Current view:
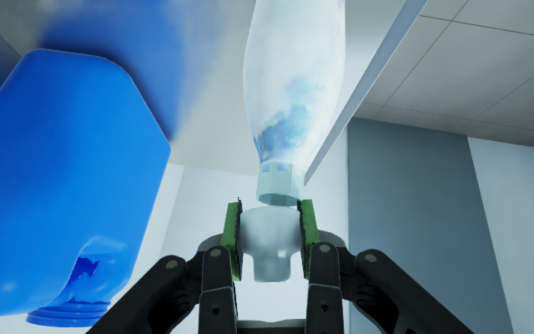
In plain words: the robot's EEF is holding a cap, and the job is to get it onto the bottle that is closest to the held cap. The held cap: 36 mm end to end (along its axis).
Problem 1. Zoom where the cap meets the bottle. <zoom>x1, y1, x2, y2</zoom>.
<zoom>200, 150, 350, 300</zoom>
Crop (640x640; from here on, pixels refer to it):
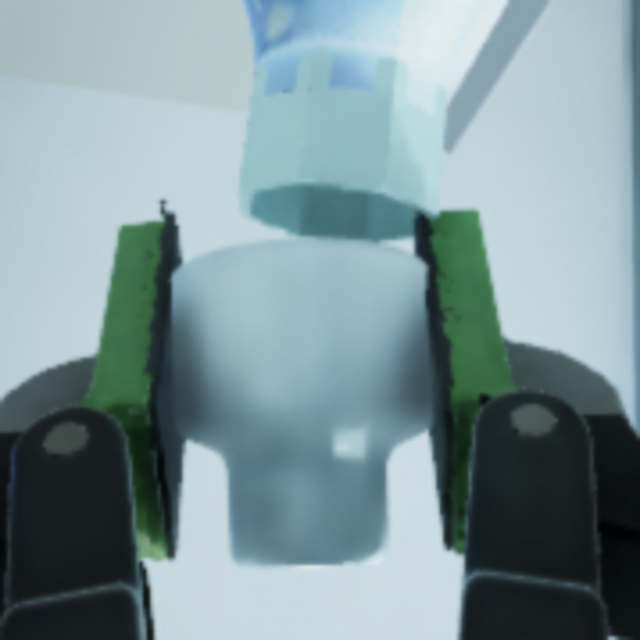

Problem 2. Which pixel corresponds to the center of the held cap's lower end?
(300, 271)

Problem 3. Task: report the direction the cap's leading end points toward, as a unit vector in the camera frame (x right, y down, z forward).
[-0.03, -0.91, 0.42]

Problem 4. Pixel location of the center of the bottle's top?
(335, 215)

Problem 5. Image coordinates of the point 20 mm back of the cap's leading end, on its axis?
(305, 427)

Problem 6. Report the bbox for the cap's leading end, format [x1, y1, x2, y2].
[171, 234, 429, 301]

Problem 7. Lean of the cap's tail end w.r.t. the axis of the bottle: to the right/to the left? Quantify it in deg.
9 deg right

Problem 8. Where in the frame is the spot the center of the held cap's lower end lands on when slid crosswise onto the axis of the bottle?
(328, 280)

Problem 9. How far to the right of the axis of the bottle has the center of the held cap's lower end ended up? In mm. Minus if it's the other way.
-4.0

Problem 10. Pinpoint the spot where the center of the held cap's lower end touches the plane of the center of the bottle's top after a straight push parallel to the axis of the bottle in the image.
(308, 205)

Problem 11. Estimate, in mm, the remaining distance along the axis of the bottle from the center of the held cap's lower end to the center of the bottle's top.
9.3 mm

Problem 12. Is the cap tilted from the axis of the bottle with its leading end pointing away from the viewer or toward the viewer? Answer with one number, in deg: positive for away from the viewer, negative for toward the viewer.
0
